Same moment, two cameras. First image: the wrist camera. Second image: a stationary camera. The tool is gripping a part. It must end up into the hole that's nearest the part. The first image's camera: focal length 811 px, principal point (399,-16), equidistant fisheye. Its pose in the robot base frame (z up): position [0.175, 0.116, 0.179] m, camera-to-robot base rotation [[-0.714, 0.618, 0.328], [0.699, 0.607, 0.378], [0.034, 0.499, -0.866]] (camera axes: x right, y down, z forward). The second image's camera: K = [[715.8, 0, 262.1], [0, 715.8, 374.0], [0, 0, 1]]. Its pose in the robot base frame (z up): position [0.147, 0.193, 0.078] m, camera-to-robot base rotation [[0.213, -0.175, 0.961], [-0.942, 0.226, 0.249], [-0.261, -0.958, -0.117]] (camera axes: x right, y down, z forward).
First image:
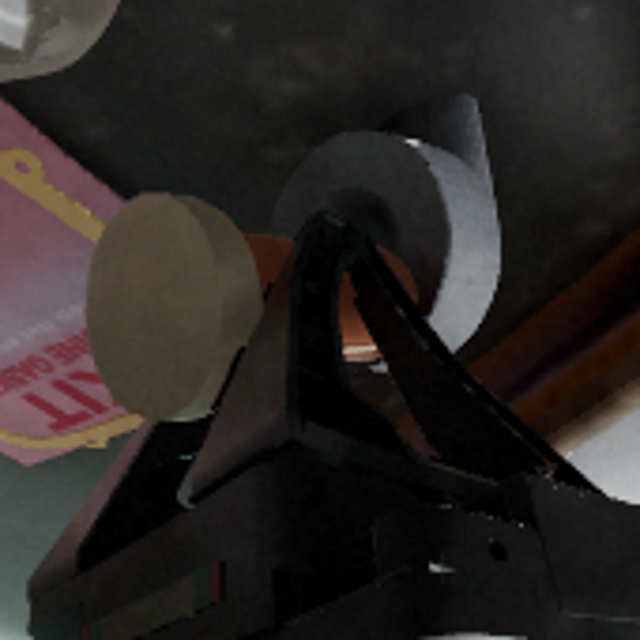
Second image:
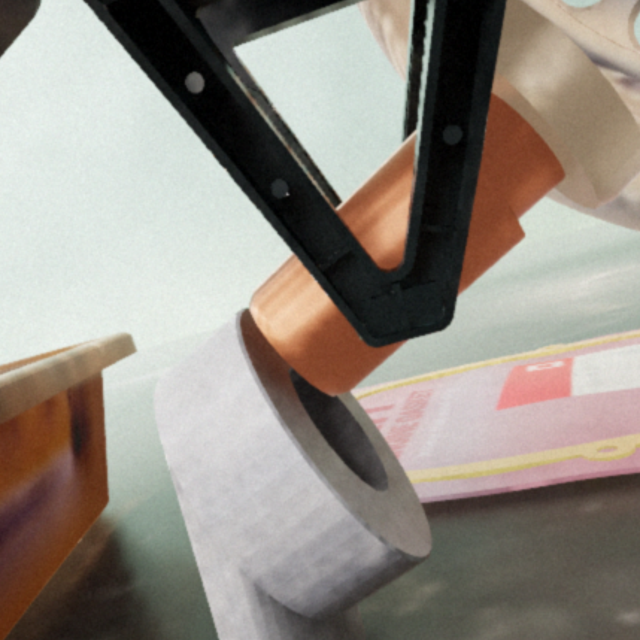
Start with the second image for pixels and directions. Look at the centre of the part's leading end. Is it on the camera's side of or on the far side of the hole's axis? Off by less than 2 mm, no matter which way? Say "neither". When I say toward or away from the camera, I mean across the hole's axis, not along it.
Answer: camera's side
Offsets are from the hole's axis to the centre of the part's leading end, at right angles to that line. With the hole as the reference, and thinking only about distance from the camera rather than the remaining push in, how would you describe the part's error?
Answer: Closer to the camera than the target
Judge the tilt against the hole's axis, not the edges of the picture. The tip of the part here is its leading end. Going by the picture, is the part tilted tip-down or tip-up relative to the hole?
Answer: tip-down
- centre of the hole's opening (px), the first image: (347,247)
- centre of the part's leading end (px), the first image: (373,302)
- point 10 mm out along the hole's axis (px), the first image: (318,242)
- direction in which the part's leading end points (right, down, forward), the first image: [0.59, 0.30, 0.75]
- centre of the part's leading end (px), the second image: (294,347)
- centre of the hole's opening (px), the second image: (339,425)
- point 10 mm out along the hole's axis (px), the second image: (380,394)
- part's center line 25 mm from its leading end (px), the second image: (395,253)
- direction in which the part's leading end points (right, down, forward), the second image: [-0.70, 0.65, 0.28]
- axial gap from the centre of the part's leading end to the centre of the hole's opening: 3.7 mm
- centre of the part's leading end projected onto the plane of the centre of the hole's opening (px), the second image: (279,359)
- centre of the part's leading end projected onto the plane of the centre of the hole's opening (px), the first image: (384,303)
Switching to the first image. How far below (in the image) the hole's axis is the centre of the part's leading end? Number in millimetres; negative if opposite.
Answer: +11.9
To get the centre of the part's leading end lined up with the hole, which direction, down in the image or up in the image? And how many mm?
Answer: 11.9 mm up
